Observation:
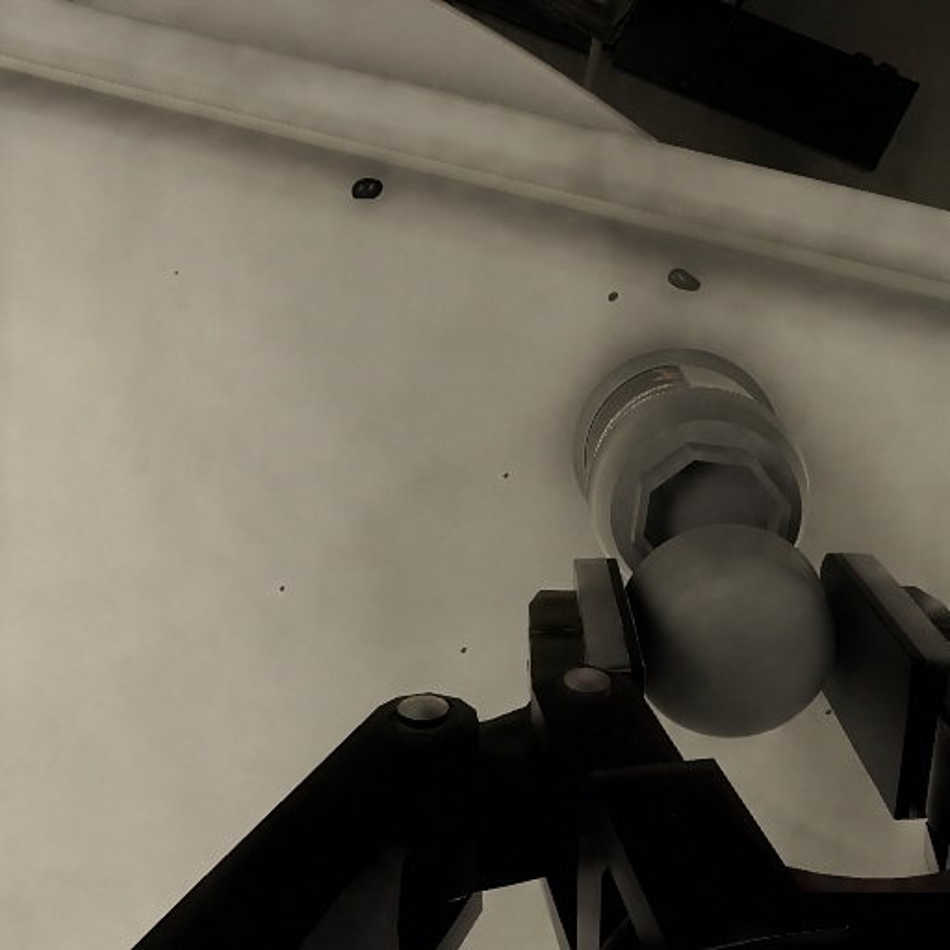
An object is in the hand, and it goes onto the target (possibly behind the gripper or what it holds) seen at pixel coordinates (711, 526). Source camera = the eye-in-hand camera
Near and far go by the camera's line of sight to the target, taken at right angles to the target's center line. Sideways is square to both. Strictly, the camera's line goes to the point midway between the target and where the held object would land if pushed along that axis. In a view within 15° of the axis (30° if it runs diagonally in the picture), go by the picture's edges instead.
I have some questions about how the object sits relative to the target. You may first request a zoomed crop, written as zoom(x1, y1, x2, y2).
zoom(450, 360, 910, 820)
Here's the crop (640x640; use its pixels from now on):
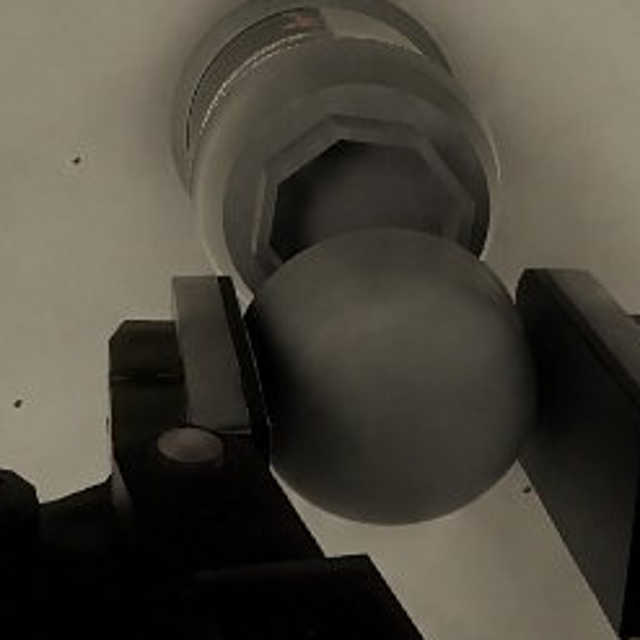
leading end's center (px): (377, 362)
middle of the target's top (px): (363, 232)
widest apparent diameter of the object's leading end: 293 px
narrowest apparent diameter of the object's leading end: 258 px
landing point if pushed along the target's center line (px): (366, 332)

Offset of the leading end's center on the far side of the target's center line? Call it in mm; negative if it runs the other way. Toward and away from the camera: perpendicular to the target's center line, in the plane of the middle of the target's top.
11

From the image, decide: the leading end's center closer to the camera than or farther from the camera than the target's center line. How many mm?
farther, 11 mm

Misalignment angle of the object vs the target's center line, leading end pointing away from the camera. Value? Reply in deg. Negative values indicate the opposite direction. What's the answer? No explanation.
-8

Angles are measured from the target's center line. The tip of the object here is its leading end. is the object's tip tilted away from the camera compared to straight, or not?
no
